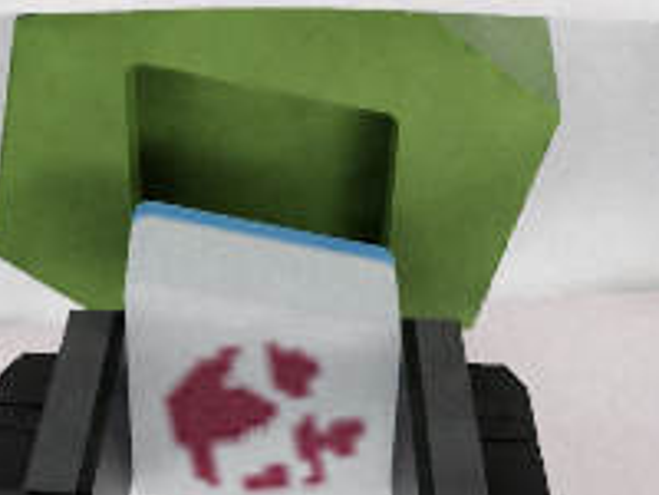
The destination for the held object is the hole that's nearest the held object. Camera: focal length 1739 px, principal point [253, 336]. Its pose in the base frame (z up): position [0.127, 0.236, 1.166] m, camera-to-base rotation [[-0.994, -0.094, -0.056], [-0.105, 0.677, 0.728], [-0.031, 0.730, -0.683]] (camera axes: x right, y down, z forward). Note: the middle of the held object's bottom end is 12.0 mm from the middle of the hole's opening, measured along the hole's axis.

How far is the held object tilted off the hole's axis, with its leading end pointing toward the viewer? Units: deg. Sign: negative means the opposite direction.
-9
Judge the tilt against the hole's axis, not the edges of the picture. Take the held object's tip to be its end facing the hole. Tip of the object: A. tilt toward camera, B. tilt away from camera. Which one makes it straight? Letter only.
A
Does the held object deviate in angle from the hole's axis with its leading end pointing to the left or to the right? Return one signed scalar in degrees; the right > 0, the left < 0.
-1
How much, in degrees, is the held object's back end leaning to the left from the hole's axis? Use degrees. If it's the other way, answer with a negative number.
-1
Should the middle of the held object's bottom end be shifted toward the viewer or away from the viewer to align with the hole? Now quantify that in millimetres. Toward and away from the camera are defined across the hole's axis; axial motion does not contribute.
Toward, 10.0 mm
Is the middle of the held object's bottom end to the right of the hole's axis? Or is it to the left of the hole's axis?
Right
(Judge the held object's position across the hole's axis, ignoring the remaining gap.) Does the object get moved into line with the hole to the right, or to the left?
left
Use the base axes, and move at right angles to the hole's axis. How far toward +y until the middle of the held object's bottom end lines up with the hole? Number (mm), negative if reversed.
-9.9
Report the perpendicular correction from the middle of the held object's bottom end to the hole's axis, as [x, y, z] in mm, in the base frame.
[1.6, -9.9, 0.0]
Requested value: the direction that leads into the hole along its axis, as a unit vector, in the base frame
[0.00, 0.00, -1.00]
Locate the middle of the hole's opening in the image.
[262, 190]
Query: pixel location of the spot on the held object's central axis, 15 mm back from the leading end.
[263, 398]
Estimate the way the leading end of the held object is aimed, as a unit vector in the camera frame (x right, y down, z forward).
[0.00, -0.62, 0.79]
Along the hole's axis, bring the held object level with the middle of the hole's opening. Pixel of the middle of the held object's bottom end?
[266, 249]
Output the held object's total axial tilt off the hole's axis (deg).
9°
